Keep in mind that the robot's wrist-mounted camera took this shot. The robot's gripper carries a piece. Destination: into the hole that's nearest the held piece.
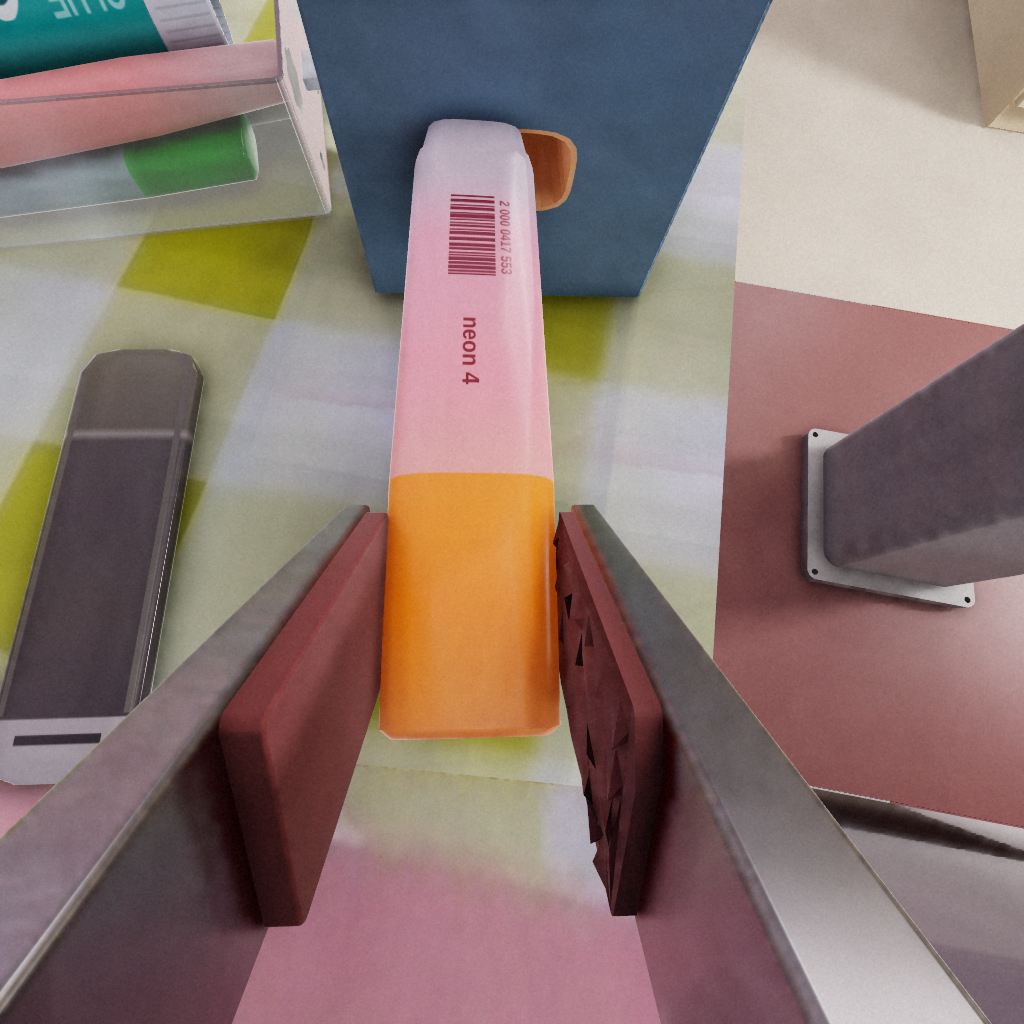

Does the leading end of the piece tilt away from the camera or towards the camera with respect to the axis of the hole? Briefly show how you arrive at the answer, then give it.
If it were straight, the piece would be seen about 37° from end-on
It's seen about 32° from end-on
Its rear end leans 37 - 32 = 5° towards the camera, so its leading end points away from the camera
So: Away
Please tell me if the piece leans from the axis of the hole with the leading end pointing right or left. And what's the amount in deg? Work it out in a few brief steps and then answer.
Leading end at [474, 144]
50 mm back along its center line: [473, 318]
If it were straight, that would be at [478, 334]
The difference has a component of 3.8 px left
At about 5.19 px/mm, that's 3.8 / 5.19 = 0.7 mm
Its rear end leans asin(0.7 / 50) = 1° that way, so its leading end points right
So: Right, 1°
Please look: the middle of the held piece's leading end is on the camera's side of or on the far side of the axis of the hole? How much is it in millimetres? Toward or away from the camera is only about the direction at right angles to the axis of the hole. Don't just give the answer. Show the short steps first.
Leading end at [474, 144], hole at [505, 172]
Gap along the axis ≈ 1.5 mm
Pushed straight in, it lands at [474, 139]
Its miss has a component of 33.9 px towards the camera
Scale that way ≈ 4.13 px/mm
Offset = 33.9 / 4.13 = 8.2 mm
So: Camera's side, 8.2 mm
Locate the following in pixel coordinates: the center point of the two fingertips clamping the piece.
[472, 574]
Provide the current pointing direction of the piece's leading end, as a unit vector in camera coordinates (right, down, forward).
[-0.02, -0.93, 0.37]
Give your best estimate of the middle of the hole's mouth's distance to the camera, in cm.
14.6 cm
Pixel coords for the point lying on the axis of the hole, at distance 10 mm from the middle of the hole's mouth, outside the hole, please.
[506, 205]
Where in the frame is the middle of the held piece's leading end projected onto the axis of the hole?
[505, 177]
